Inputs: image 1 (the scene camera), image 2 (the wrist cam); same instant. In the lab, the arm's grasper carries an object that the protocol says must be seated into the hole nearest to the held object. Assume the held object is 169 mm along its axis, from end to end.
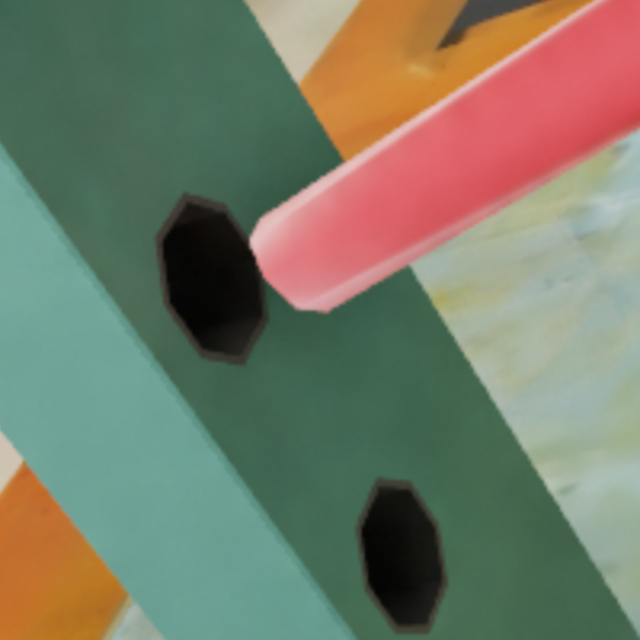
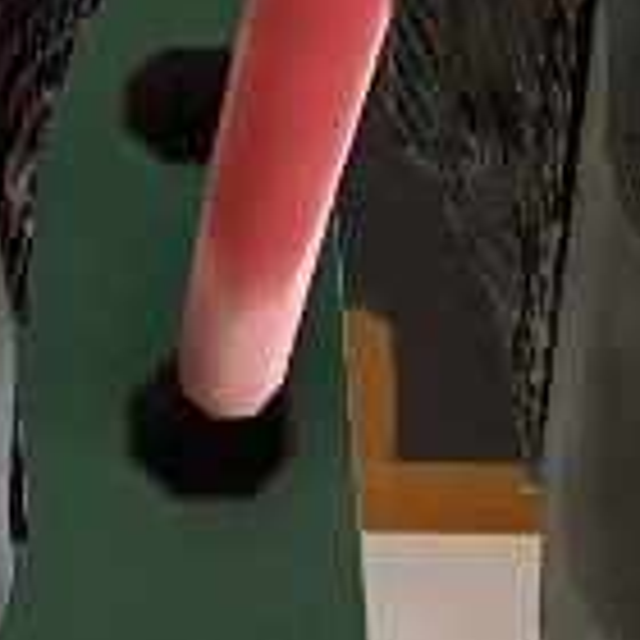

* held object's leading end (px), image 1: (289, 267)
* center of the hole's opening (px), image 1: (213, 279)
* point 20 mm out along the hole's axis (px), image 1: (404, 227)
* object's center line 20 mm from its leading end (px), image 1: (453, 158)
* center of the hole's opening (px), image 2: (210, 425)
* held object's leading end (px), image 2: (230, 364)
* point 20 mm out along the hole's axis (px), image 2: (213, 284)
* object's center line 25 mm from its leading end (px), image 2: (234, 258)
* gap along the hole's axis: 9 mm
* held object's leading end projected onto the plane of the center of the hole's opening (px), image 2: (228, 425)
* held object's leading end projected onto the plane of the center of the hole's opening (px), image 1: (207, 290)

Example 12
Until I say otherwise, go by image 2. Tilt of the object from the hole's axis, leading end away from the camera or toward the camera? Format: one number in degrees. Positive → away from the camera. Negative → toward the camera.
+16

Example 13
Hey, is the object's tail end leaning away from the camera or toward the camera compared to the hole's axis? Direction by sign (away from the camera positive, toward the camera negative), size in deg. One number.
-16

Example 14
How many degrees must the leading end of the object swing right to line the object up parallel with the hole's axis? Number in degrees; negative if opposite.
0
